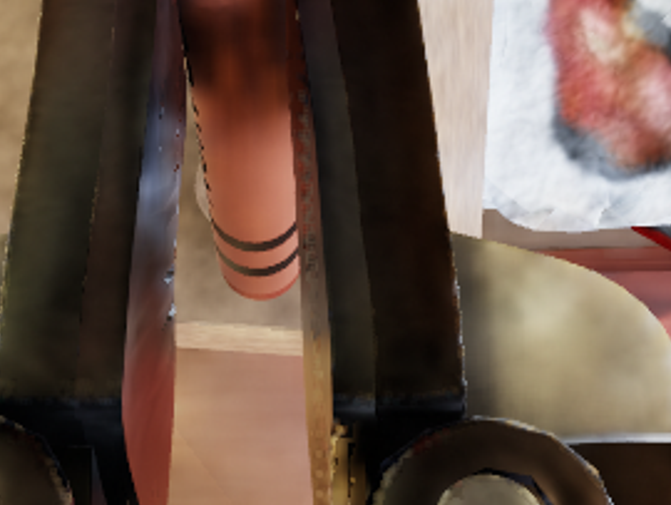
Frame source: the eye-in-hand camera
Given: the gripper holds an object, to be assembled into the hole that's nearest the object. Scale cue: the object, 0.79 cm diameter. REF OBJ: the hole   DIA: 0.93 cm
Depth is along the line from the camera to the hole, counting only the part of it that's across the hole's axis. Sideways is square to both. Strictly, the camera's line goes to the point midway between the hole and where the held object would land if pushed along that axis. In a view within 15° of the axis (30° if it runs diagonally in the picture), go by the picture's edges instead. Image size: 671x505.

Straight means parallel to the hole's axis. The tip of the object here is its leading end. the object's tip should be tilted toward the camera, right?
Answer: yes
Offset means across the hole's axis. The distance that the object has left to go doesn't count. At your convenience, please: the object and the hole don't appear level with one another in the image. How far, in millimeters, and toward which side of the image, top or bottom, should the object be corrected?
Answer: Toward the top, 5.9 mm
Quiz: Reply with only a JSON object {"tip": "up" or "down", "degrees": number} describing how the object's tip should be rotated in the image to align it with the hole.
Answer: {"tip": "up", "degrees": 17}
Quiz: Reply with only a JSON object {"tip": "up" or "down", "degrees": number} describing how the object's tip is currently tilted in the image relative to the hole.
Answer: {"tip": "down", "degrees": 17}
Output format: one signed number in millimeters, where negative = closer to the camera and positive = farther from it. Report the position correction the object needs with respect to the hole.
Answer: 6.4
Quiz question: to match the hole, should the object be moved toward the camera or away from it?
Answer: Away from it
